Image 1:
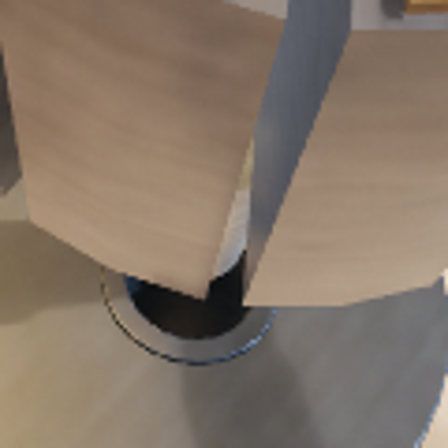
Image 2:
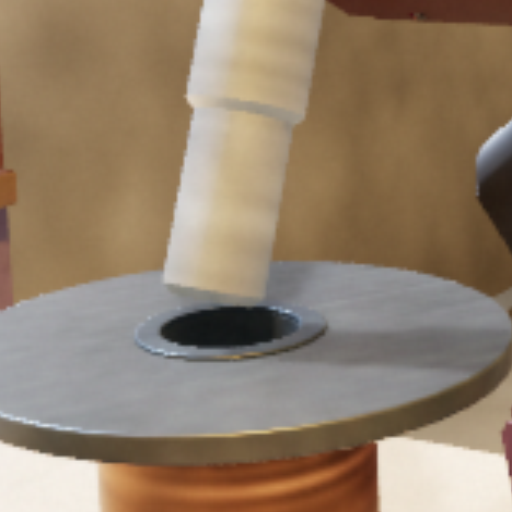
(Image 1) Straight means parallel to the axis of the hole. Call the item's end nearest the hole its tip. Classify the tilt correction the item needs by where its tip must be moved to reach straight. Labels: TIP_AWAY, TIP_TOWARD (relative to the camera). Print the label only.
TIP_TOWARD
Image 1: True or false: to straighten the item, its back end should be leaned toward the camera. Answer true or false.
false
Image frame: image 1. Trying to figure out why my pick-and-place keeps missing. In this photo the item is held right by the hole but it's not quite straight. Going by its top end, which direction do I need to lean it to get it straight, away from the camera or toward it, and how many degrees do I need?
Away from the camera, 19°
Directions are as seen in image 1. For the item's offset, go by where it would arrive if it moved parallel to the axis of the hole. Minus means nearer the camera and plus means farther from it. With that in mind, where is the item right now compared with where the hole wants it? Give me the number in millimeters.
+3.0 mm
